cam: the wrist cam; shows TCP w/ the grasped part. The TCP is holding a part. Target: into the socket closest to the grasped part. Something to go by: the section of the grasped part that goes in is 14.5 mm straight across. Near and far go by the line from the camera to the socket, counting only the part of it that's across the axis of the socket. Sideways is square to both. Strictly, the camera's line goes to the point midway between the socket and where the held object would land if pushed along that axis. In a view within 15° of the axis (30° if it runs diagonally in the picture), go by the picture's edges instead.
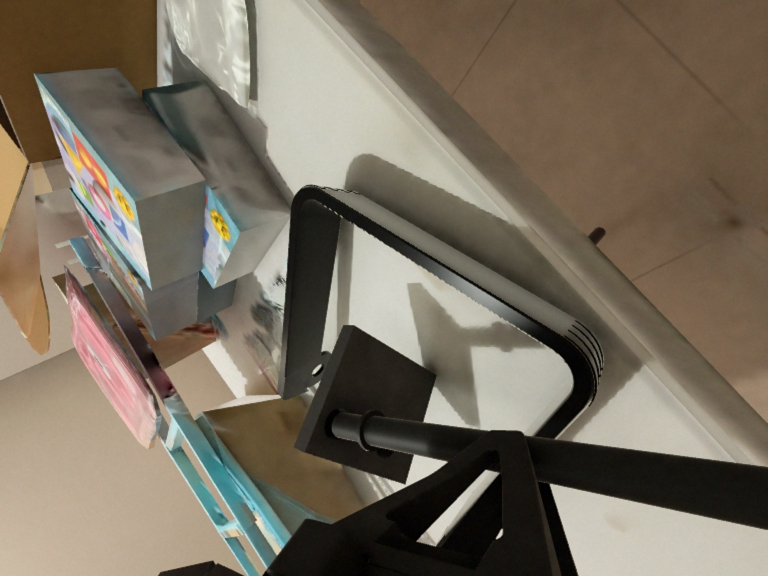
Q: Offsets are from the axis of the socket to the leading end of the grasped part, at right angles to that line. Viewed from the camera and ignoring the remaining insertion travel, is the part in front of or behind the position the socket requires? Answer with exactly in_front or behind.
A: in_front

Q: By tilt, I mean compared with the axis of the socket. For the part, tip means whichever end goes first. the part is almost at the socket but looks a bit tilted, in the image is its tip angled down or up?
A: its tip is angled down.
